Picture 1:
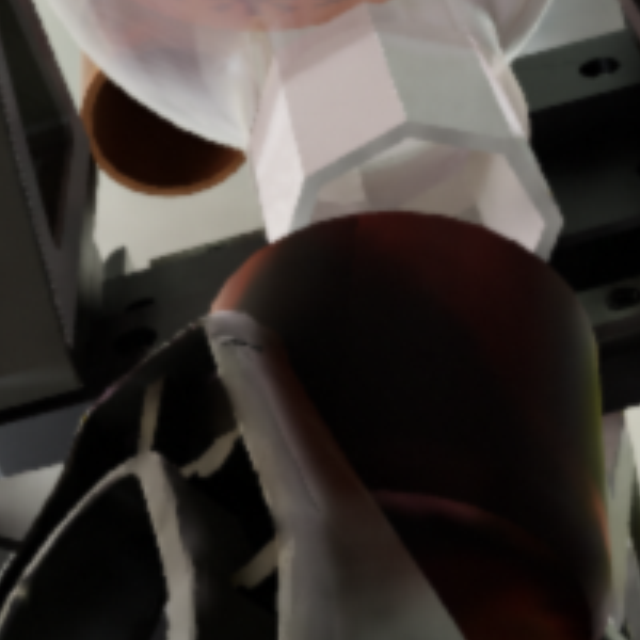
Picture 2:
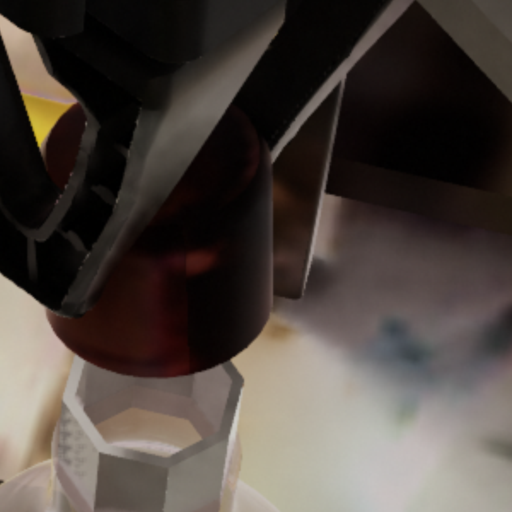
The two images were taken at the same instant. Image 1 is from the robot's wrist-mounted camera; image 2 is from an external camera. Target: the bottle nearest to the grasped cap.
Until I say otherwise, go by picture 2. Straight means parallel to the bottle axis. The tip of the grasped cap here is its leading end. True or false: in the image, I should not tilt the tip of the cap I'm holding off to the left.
False
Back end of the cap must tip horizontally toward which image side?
Right
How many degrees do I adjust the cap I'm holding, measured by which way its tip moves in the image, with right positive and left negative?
-5.7°
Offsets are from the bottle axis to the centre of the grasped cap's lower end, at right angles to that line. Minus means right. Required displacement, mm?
-0.8 mm
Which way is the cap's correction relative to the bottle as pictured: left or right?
Right
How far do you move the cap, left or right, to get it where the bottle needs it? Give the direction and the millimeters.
0.8 mm right
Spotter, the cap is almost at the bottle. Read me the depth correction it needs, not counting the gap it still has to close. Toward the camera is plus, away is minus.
+4.2 mm
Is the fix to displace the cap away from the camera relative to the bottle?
No
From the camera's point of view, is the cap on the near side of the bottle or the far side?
The far side.
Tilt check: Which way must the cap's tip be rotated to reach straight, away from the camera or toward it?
The tip must be rotated 11.3° away from the camera.
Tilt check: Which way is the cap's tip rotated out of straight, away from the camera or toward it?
The tip is rotated 11.3° toward the camera.
